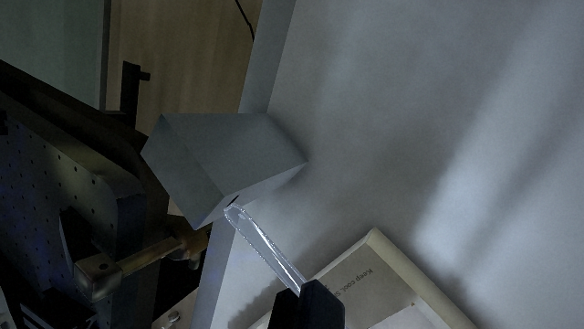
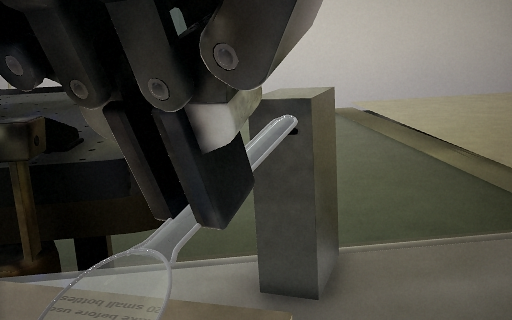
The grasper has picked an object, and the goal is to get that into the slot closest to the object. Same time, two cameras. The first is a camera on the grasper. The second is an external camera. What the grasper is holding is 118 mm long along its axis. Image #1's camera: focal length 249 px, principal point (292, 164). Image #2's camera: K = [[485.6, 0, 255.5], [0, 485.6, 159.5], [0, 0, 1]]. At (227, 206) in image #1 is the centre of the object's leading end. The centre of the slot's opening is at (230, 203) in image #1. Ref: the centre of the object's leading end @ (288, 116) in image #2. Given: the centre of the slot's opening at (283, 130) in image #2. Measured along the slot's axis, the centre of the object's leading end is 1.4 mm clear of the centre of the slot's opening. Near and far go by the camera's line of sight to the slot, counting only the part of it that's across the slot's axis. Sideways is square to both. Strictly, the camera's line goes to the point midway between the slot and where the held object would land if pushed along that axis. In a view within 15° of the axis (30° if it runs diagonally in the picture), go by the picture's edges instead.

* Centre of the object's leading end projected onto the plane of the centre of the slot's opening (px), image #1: (225, 203)

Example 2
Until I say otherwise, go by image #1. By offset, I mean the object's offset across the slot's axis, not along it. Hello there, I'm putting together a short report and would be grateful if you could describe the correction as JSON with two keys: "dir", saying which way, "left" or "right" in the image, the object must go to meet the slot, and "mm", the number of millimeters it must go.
{"dir": "right", "mm": 2}
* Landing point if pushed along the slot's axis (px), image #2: (289, 116)
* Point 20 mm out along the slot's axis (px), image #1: (258, 240)

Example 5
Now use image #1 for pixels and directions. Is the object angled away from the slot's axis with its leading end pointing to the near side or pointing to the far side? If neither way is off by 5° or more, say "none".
Near side

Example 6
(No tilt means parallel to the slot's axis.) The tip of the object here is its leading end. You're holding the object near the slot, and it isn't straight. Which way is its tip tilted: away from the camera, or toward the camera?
toward
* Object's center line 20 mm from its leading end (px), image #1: (258, 241)
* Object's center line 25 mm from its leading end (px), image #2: (257, 149)
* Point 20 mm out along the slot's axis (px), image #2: (266, 141)
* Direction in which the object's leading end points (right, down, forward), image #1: [-0.62, -0.77, -0.16]

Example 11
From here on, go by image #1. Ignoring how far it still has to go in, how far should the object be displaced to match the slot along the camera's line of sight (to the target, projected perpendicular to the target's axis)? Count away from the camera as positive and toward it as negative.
+6 mm

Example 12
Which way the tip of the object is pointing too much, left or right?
It points too much to the left.

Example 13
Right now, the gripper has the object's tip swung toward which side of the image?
Left

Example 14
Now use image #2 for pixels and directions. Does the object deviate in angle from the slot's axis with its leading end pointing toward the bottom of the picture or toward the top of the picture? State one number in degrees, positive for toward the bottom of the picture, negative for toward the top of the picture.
-10

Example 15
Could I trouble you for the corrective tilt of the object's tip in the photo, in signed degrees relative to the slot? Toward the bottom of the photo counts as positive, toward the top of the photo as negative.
+10°
